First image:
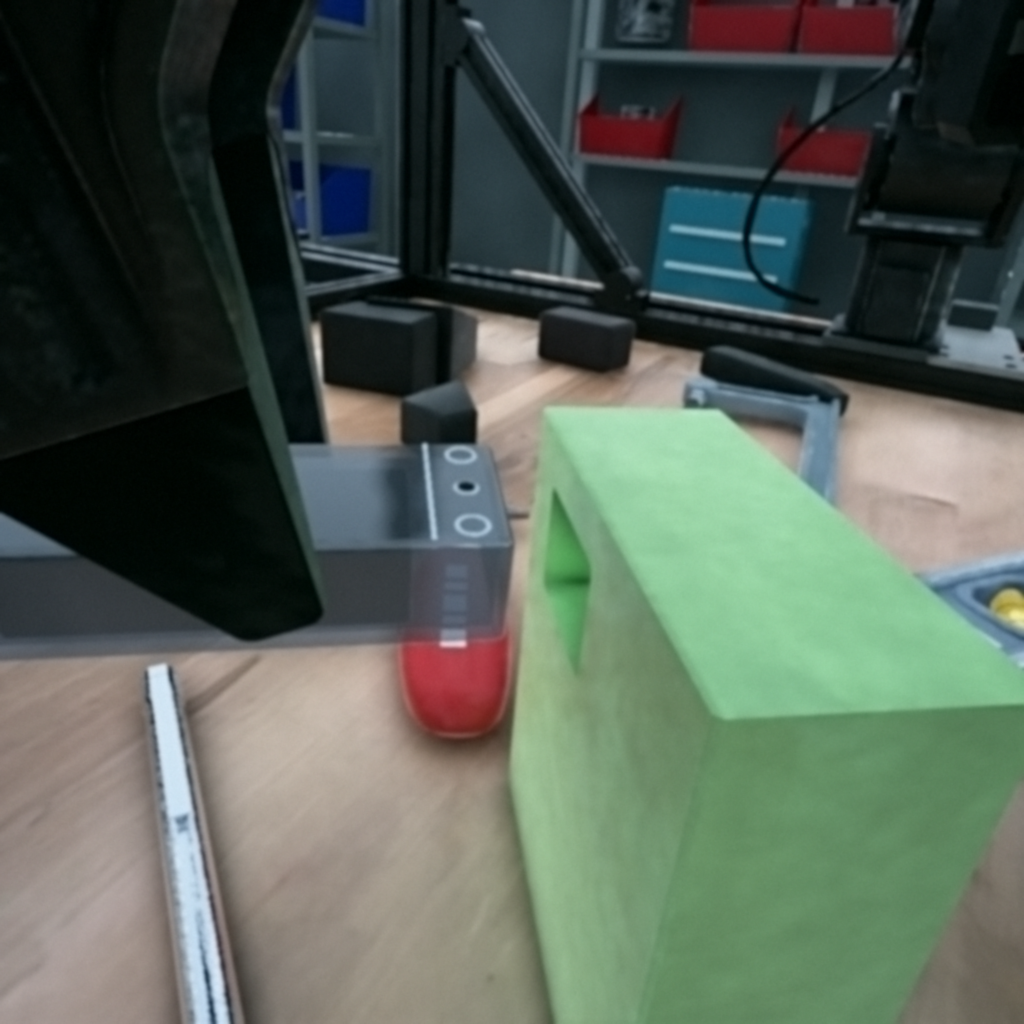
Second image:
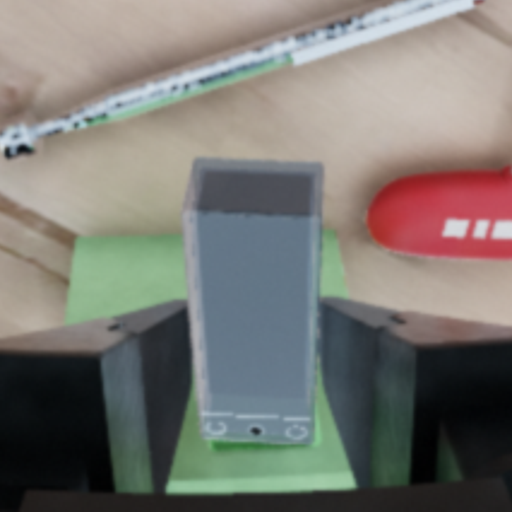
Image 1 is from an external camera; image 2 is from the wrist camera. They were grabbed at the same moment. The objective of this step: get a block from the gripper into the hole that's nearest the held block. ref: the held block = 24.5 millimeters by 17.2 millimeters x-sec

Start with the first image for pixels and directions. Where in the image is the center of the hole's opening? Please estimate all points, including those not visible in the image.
(564, 576)

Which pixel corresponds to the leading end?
(498, 537)

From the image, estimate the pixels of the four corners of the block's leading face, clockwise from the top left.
(492, 442), (517, 542), (505, 643), (484, 534)

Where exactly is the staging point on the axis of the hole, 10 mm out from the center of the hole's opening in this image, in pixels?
(498, 577)

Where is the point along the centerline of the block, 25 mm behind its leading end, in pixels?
(316, 541)

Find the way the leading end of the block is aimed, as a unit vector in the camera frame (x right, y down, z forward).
[0.99, -0.01, 0.17]

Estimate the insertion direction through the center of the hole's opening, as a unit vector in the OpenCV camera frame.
[0.99, 0.00, 0.16]

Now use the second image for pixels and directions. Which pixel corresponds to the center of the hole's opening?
(262, 417)

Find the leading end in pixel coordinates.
(259, 414)

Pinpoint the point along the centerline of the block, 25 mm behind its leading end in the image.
(257, 337)

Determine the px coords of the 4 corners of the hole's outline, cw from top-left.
(206, 390), (313, 385), (322, 445), (208, 451)

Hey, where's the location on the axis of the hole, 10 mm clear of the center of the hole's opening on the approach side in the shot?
(262, 390)

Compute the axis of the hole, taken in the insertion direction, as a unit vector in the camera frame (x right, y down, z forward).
[-0.03, 0.87, 0.49]

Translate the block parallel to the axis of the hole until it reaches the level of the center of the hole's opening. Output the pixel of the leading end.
(259, 442)

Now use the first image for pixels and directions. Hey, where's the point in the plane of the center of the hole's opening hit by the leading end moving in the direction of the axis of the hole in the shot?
(571, 537)

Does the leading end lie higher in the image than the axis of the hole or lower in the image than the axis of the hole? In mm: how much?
5.7 mm higher

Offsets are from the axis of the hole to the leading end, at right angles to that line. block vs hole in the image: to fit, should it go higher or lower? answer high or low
low

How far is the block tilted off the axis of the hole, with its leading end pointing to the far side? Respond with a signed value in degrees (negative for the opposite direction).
0

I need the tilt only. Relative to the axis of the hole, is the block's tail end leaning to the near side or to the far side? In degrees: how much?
0 degrees

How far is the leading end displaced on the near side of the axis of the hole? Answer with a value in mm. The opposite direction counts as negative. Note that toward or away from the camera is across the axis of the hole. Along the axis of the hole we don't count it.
4.8

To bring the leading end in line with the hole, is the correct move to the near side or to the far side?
Far side

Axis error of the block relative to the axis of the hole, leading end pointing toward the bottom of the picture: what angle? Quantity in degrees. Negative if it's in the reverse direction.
-1

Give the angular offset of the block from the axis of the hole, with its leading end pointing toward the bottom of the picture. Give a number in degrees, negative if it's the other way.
-1

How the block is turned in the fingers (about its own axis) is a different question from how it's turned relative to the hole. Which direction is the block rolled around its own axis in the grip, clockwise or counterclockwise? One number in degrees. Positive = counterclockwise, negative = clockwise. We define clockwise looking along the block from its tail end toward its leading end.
-6

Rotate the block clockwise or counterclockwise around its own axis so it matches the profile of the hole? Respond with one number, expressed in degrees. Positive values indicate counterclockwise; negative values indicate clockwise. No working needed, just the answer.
8
